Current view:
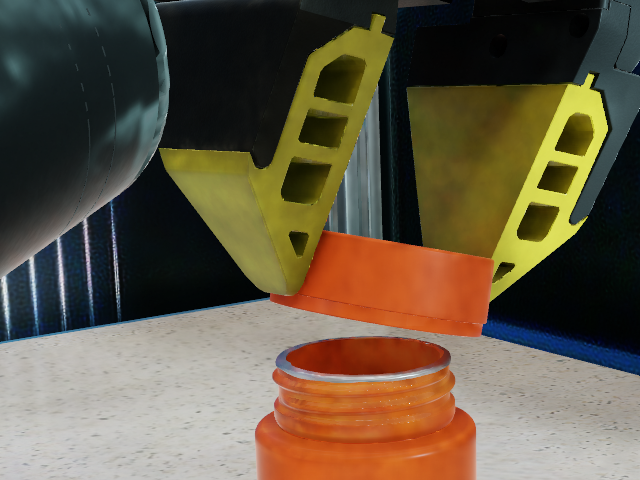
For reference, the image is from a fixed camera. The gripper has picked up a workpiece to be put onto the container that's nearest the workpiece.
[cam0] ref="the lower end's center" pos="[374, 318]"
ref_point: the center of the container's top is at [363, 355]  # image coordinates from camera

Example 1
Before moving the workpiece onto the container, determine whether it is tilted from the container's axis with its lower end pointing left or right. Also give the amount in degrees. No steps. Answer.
11° left

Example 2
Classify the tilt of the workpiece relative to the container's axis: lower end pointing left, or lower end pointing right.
left
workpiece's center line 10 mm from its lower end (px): [381, 275]
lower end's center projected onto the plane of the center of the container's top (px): [375, 355]

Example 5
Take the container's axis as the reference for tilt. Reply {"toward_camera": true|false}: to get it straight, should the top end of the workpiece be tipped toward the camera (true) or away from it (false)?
{"toward_camera": true}

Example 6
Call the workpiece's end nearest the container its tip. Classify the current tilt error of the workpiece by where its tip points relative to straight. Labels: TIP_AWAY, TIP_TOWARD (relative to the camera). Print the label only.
TIP_TOWARD
